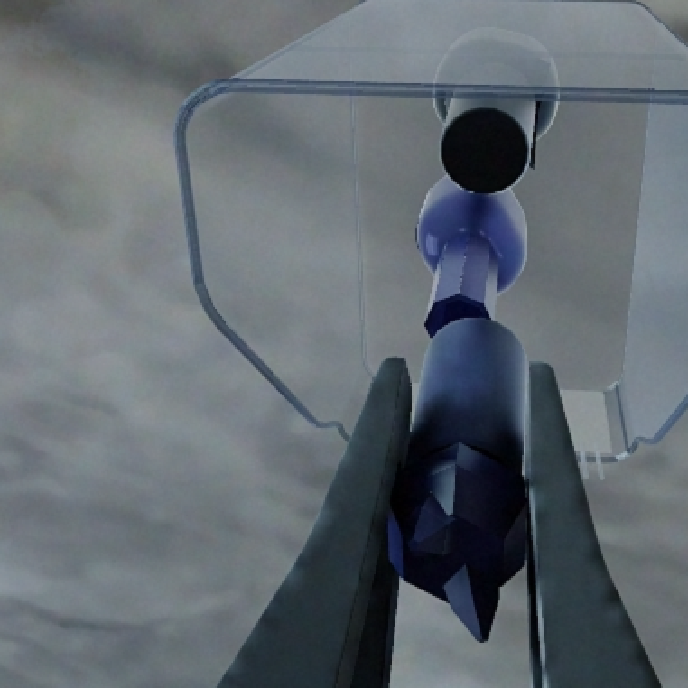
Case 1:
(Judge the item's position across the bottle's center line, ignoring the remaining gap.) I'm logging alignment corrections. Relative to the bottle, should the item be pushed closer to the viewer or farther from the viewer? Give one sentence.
It should be pushed farther from the viewer.

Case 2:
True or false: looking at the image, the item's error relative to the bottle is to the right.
True

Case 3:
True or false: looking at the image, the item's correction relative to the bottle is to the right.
False

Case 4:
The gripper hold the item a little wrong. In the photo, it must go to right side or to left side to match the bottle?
Left side
